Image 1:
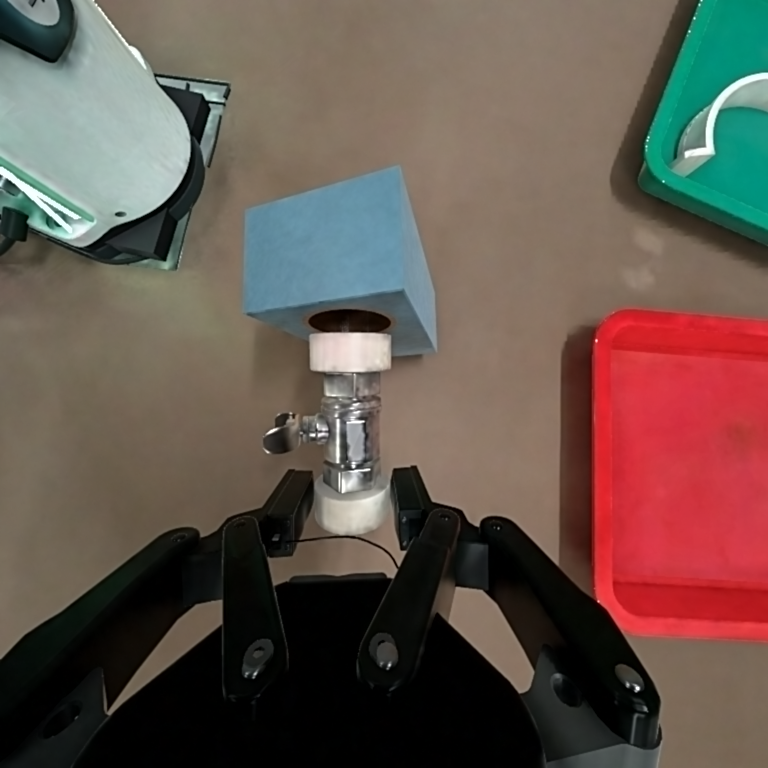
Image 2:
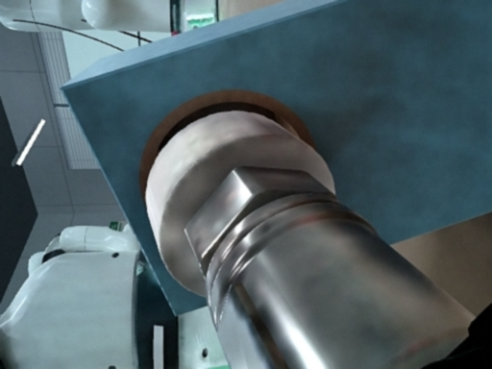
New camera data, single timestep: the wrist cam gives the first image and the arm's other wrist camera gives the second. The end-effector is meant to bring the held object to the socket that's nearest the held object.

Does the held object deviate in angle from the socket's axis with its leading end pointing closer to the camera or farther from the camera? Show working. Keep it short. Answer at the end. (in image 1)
If it were straight, the held object would be seen about 74° from end-on
It's seen about 87° from end-on
Its back end leans 87 - 74 = 13° farther from the camera, so its leading end points closer to the camera
So: closer
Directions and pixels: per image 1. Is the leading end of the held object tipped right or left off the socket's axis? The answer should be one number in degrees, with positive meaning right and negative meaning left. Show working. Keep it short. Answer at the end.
Leading end at [350, 335]
50 mm back along its center line: [352, 424]
If it were straight, that would be at [352, 428]
The difference has a component of 0.1 px right
At about 1.84 px/mm, that's 0.1 / 1.84 = 0.1 mm
Its back end leans asin(0.1 / 50) = 0° that way
So: 0
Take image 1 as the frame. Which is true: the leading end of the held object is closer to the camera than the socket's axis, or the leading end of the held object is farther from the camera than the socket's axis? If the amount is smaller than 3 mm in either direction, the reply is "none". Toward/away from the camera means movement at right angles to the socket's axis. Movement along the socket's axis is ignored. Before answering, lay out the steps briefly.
Image 1: leading end at [350, 335], socket at [350, 324]
Image 2: leading end at [228, 189], socket at [232, 180]
Let g be the gap along the axis, d the offset away from image 1's camera, and s the offset to the right in image 1
s ≈ 0.2 mm
In image 1 it looks 6.0 mm out along the axis: 0.95 g + 0.31 d = 6.0
In image 2 it looks -1.7 mm across the axis (right is positive): 0.92 d + 0.39 s = -1.7
Solving: g = 6.9 mm, d = -1.9 mm
So: none
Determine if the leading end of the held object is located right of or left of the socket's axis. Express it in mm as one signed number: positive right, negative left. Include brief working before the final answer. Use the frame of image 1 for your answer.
Leading end at [350, 335], socket at [350, 324]
Gap along the axis ≈ 6.9 mm
Pushed straight in, it lands at [350, 322]
Its miss has a component of 0.3 px right
Scale that way ≈ 1.83 px/mm
Offset = 0.3 / 1.83 = 0.2 mm
So: 0.2
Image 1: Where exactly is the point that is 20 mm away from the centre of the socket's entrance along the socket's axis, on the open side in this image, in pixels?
[350, 359]
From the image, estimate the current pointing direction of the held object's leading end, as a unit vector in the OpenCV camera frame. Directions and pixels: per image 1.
[0.00, -0.99, -0.12]
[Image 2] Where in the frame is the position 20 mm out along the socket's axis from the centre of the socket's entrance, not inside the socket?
[242, 215]
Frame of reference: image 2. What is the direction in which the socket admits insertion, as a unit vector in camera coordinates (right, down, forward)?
[-0.16, -0.43, 0.89]
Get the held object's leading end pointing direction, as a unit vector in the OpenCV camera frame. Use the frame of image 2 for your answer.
[-0.37, -0.43, 0.83]
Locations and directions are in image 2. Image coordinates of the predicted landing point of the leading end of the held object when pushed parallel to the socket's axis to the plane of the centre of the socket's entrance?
[225, 179]
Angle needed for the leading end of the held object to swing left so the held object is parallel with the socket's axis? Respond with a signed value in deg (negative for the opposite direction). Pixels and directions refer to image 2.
-11
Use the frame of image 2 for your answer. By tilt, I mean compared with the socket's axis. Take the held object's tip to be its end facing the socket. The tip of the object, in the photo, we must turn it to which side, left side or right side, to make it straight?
right
